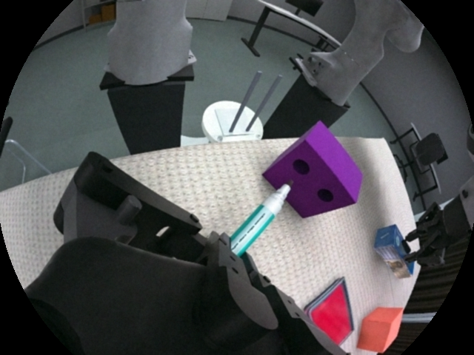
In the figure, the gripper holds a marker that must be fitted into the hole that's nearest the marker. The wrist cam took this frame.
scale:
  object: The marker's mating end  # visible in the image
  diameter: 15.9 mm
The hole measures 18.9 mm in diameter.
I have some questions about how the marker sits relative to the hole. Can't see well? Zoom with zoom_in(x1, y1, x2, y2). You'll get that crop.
zoom_in(230, 140, 340, 250)
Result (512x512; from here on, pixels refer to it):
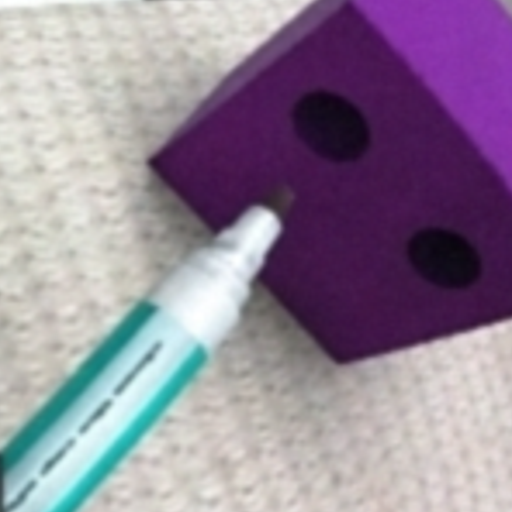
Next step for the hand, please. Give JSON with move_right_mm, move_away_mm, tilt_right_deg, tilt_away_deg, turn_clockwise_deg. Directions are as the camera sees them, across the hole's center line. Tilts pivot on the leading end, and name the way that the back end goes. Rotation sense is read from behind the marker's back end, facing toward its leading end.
{"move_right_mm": -0.3, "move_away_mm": 5.0, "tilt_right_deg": 3, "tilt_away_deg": -11, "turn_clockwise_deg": 0}
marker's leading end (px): (288, 190)
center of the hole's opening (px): (330, 127)
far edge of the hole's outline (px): (313, 152)
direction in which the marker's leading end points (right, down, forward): [0.68, -0.67, 0.30]
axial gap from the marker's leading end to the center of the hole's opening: 26.2 mm
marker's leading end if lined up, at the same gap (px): (277, 203)
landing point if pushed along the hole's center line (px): (341, 114)
